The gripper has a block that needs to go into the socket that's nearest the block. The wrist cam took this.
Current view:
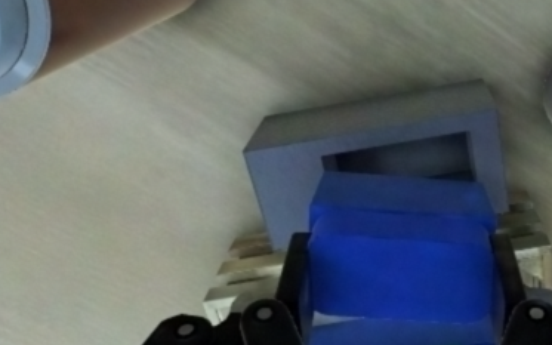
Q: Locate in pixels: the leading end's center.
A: (401, 213)
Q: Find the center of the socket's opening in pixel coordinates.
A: (401, 178)
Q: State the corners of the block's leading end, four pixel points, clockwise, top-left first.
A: (323, 170), (484, 182), (475, 254), (320, 243)
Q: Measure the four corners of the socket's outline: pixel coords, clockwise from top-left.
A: (320, 156), (470, 130), (479, 199), (337, 222)
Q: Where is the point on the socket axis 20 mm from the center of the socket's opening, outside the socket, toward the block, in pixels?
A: (402, 197)
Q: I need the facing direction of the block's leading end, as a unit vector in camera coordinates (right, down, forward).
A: [-0.02, -0.35, 0.94]
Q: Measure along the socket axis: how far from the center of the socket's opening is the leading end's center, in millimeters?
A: 24.3 mm
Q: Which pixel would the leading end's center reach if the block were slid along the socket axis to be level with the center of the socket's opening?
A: (400, 189)
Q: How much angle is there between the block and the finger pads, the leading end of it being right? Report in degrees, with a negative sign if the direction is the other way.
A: 0
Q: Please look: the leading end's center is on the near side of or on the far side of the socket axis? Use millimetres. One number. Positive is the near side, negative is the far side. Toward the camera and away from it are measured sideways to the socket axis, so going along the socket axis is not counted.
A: -5.2
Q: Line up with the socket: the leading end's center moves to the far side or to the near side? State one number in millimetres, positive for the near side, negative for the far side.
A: 5.2
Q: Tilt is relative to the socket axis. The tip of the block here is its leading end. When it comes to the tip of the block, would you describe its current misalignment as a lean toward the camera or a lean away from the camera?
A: Away
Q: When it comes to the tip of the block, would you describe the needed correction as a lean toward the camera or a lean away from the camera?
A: Toward
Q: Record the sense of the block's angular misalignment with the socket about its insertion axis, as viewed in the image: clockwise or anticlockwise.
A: clockwise
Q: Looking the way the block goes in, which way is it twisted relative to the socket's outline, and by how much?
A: Clockwise, 15°
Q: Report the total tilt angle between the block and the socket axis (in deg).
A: 5
